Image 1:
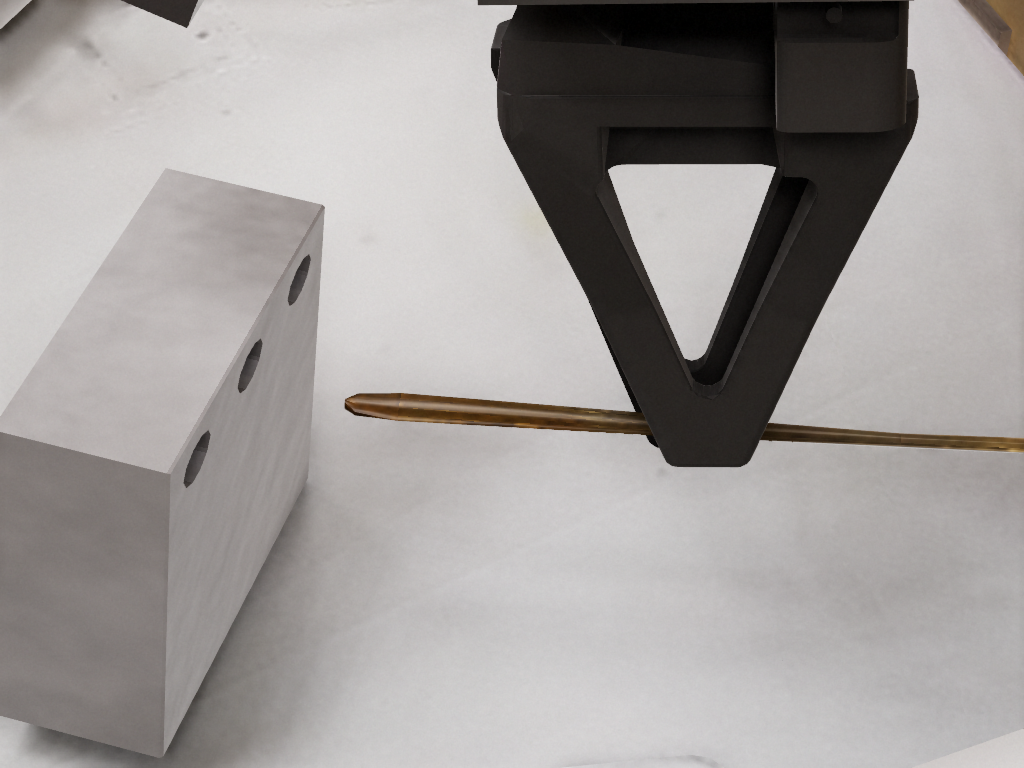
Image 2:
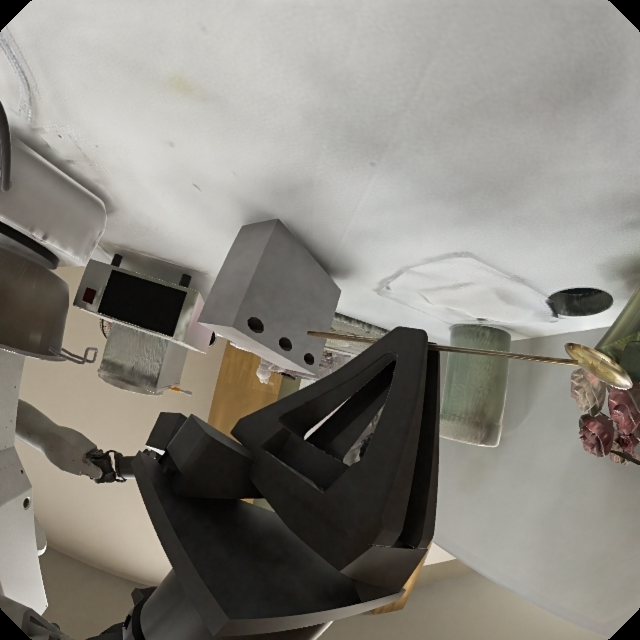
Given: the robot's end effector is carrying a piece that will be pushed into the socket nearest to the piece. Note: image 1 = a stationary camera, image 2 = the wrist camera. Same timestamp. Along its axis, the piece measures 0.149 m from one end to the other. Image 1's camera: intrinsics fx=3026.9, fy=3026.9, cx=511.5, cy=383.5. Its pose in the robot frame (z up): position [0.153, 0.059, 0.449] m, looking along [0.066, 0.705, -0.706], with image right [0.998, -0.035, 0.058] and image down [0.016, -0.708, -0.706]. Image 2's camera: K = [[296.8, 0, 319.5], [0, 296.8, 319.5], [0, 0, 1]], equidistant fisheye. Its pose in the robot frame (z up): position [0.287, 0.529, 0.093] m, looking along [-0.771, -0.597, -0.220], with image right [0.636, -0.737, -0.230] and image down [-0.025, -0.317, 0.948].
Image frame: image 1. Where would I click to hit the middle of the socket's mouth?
(250, 366)
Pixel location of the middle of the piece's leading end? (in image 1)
(344, 403)
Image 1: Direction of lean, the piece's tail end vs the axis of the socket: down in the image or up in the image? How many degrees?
Up, 10°
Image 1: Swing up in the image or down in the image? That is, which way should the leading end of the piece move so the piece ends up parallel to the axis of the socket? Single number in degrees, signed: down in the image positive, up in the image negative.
-10
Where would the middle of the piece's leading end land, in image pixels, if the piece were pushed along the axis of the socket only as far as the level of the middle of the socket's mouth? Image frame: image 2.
(285, 330)
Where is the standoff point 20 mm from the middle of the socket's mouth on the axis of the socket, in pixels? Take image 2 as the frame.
(313, 348)
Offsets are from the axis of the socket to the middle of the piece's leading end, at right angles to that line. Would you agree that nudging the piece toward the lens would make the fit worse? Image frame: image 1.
No
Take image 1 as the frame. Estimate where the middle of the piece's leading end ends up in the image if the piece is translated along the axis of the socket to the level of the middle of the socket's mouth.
(256, 382)
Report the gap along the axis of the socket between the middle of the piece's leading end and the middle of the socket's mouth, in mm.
16.4 mm
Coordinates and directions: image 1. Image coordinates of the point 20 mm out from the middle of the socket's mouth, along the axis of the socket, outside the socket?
(358, 392)
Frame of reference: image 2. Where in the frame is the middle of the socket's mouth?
(285, 344)
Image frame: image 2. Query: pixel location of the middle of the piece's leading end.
(308, 333)
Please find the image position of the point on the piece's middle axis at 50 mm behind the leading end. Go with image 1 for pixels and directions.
(626, 421)
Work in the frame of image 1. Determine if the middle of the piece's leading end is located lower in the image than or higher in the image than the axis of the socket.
Lower
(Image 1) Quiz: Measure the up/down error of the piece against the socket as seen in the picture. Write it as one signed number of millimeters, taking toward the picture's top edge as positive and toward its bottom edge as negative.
-2.4 mm
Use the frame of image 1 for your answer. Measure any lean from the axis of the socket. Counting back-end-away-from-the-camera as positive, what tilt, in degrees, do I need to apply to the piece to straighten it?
-6 degrees
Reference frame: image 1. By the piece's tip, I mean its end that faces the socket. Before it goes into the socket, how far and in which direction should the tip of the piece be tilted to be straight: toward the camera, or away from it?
6° away from the camera
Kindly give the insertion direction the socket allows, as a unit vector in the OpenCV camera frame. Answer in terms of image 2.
[-0.83, -0.07, 0.55]
